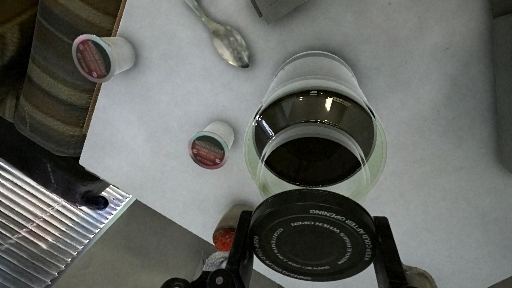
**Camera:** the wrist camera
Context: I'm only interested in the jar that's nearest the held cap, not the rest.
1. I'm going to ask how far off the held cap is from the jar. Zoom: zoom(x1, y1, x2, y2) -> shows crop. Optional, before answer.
zoom(190, 58, 420, 288)
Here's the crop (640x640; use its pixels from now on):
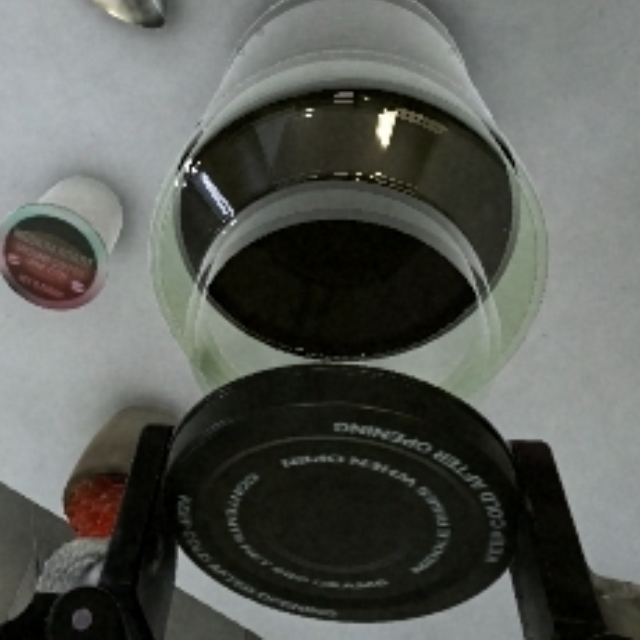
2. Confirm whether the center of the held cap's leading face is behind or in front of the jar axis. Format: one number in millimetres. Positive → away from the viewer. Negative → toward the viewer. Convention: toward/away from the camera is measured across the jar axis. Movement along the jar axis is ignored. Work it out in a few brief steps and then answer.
Leading end at [334, 485], jar at [336, 349]
Gap along the axis ≈ 10.3 mm
Pushed straight on, it lands at [335, 449]
Its miss has a component of 100.2 px away from the viewer
Scale that way ≈ 3.96 px/mm
Offset = 100.2 / 3.96 = 25.3 mm
=> +25.3
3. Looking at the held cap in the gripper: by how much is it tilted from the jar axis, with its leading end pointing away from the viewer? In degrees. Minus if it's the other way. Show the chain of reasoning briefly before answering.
Leading end at [334, 485]
10 mm back along its center line: [334, 530]
If it were straight, that would be at [333, 525]
The difference has a component of 5.6 px away from the viewer
At about 3.89 px/mm, that's 5.6 / 3.89 = 1.4 mm
Its tail end leans asin(1.4 / 10) = 8° that way, so its leading end points toward the viewer
=> -8
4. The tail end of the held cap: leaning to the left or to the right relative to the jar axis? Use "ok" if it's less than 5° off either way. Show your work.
Leading end at [334, 485]
10 mm back along its center line: [334, 530]
If it were straight, that would be at [333, 525]
The difference has a component of 0.8 px to the right
At about 5.51 px/mm, that's 0.8 / 5.51 = 0.1 mm
Its tail end leans asin(0.1 / 10) = 1° that way, so its leading end points to the left
=> ok
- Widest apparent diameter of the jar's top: 320 px
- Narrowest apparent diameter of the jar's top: 260 px
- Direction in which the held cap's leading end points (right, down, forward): [0.16, -0.57, 0.81]
